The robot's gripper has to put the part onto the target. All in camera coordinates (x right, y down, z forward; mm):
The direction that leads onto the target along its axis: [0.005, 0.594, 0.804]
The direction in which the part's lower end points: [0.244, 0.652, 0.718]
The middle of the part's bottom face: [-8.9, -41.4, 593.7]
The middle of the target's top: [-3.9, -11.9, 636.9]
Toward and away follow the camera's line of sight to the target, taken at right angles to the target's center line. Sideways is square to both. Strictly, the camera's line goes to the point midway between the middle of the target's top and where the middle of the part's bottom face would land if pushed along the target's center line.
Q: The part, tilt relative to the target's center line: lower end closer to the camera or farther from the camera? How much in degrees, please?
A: 6° closer
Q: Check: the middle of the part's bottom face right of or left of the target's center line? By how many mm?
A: 5 mm left
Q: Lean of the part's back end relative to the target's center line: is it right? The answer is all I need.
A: No
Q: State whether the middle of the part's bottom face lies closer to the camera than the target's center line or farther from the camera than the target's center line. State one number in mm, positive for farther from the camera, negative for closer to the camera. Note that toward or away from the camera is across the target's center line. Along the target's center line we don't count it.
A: -2
